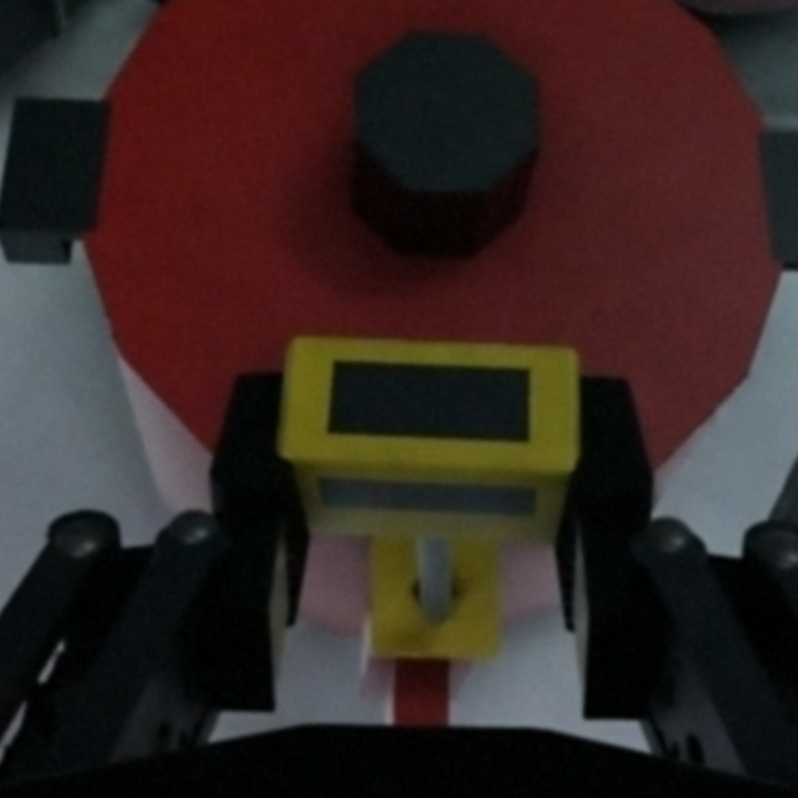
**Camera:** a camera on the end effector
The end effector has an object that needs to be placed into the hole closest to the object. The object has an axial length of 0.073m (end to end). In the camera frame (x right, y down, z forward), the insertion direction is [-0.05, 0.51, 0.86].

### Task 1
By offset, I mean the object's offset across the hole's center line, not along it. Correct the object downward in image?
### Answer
No

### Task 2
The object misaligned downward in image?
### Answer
Yes

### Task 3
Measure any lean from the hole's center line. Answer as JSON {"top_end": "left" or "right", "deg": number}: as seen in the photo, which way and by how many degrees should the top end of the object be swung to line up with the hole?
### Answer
{"top_end": "right", "deg": 5}

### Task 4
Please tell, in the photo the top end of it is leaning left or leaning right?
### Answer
left

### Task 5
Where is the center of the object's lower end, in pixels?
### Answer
(436, 620)

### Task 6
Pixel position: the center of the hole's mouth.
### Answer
(435, 588)

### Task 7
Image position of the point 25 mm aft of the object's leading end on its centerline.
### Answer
(434, 560)

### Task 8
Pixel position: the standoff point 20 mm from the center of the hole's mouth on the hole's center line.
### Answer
(446, 551)

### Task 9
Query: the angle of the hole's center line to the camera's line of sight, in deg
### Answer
14°

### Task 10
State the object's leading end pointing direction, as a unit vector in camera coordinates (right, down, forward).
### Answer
[0.04, 0.57, 0.82]

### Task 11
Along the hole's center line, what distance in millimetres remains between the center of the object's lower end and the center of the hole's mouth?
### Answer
Can't tell exactly when looking along the axis: roughly 0 to 12 mm. A side view would settle it.

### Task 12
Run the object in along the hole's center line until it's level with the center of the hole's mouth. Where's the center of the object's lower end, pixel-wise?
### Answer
(435, 623)

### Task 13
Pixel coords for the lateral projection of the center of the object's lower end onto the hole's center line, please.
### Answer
(436, 585)

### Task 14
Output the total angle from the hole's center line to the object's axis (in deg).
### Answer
6°
